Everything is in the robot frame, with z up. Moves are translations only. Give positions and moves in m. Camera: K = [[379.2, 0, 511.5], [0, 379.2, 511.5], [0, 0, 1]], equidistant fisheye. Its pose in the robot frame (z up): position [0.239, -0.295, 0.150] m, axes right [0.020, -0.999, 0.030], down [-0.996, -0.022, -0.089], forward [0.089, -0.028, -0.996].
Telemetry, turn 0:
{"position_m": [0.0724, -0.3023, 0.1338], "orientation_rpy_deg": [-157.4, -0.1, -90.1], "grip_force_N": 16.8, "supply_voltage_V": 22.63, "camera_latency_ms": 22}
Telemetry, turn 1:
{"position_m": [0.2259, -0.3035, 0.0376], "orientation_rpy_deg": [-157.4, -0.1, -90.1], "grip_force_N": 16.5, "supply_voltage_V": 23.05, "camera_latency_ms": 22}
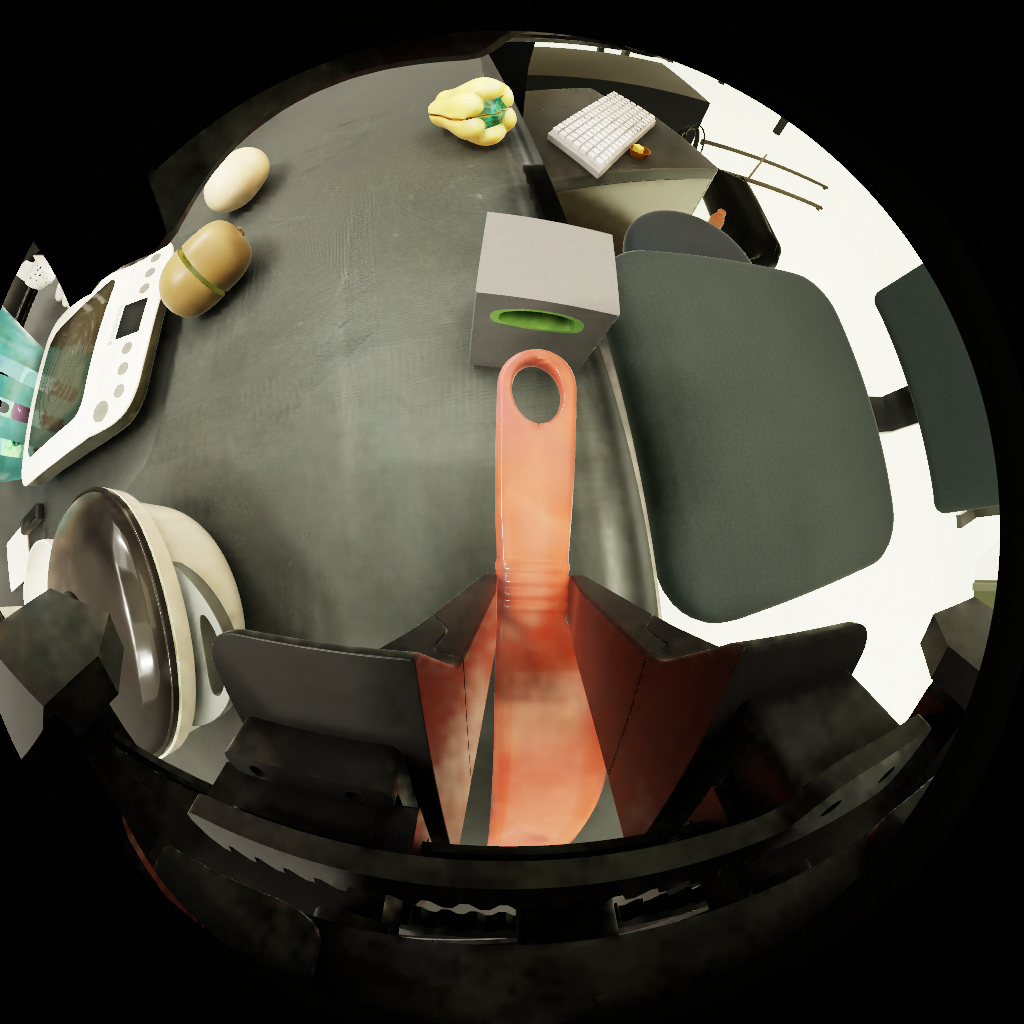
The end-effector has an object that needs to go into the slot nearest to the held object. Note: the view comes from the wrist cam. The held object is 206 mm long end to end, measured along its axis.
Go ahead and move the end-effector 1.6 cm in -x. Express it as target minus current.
[-0.0160, 0.0000, 0.0000]
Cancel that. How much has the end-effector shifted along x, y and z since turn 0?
[0.1535, -0.0012, -0.0962]
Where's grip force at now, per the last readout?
16.5 N
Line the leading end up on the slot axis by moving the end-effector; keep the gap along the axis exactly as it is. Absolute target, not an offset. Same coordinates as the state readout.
[0.2259, -0.3035, 0.0338]
